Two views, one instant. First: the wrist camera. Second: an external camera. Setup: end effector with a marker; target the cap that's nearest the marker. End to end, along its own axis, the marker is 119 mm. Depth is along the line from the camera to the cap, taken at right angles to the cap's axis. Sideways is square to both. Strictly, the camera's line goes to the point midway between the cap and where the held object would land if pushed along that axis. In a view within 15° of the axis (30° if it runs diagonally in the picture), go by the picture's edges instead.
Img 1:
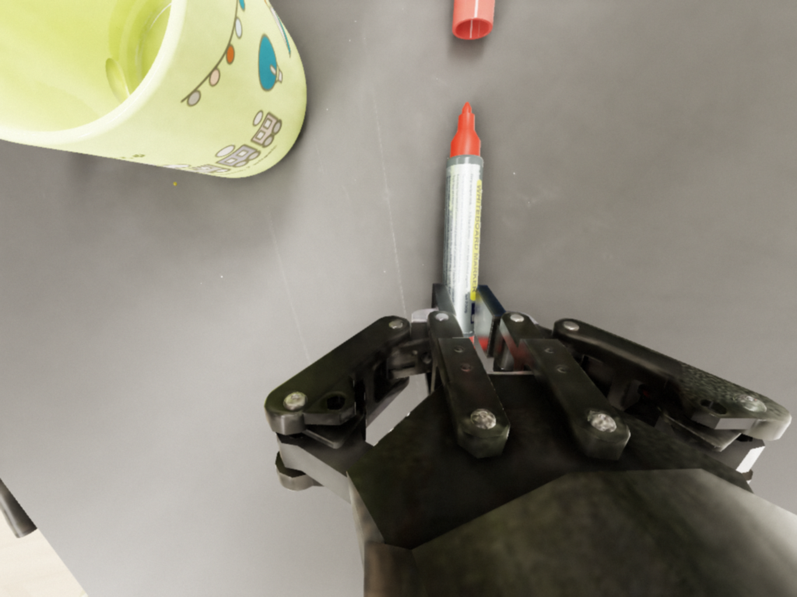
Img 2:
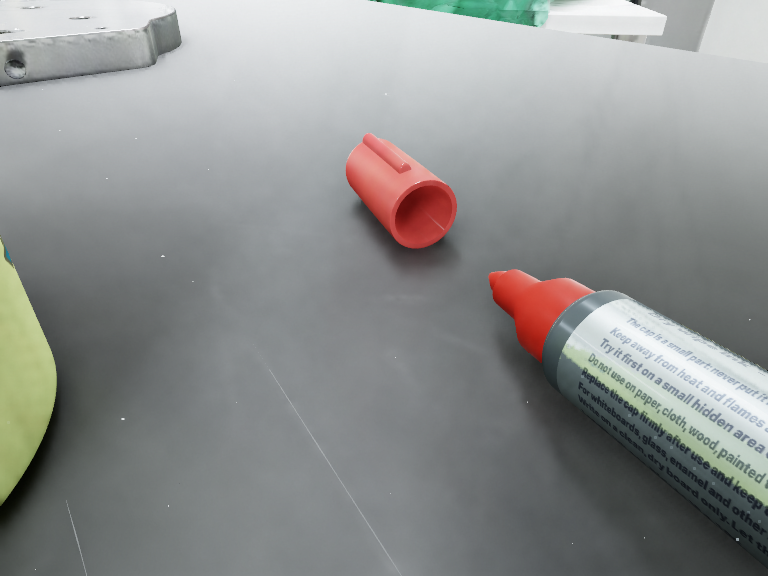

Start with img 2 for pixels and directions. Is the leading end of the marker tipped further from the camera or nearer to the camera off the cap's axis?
Further
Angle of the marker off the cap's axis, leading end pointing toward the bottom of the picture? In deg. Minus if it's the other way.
+6
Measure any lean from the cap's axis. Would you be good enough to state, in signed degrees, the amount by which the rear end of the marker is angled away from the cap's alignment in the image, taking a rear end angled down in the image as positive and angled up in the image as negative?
-6°
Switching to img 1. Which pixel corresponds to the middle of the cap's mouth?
(472, 29)
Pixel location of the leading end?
(467, 102)
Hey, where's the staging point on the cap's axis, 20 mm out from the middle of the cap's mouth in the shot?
(468, 80)
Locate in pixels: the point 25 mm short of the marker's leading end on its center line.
(464, 157)
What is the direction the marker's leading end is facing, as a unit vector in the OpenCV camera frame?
[0.01, -0.99, -0.14]
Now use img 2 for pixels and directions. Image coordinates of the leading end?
(490, 275)
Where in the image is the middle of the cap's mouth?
(424, 215)
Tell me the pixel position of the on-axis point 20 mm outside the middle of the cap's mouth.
(465, 255)
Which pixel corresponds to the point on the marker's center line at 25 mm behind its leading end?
(579, 335)
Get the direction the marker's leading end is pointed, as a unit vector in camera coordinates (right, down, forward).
[-0.39, -0.40, 0.83]
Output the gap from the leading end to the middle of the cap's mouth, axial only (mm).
29
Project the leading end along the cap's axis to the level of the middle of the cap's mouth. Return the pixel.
(425, 213)
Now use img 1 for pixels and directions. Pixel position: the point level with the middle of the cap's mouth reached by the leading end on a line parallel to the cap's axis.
(472, 29)
